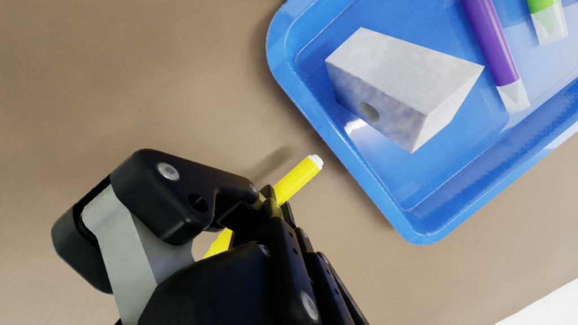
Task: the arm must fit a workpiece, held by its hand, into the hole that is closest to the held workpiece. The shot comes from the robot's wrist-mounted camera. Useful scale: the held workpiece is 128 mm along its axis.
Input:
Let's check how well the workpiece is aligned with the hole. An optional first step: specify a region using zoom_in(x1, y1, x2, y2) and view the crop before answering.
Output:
zoom_in(240, 70, 390, 220)
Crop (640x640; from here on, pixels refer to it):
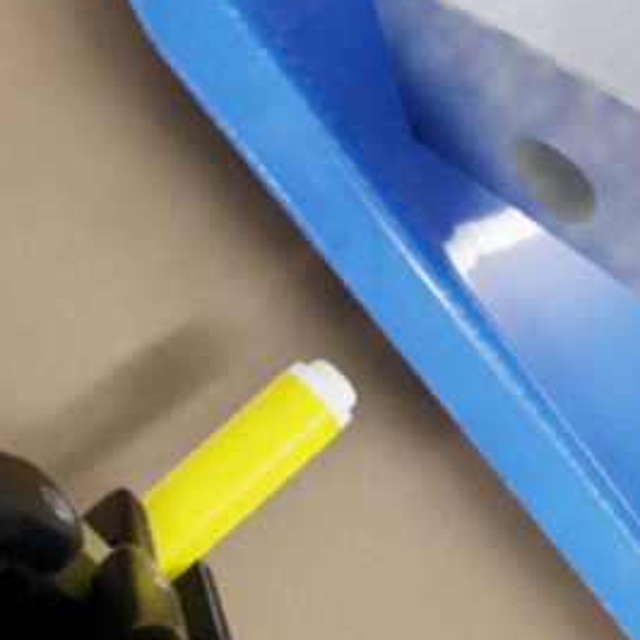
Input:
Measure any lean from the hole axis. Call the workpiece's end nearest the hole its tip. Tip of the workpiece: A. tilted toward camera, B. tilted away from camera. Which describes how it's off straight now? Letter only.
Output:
B
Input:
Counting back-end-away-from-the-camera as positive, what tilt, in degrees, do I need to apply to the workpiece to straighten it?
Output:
7 degrees
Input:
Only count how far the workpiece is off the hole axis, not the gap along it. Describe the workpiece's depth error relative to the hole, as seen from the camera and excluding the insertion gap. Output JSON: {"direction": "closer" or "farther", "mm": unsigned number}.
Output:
{"direction": "farther", "mm": 9.1}
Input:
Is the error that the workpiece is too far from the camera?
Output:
Yes
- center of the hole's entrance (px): (551, 181)
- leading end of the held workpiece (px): (340, 378)
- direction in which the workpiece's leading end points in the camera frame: [0.75, -0.66, 0.05]
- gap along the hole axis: 49.2 mm
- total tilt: 7°
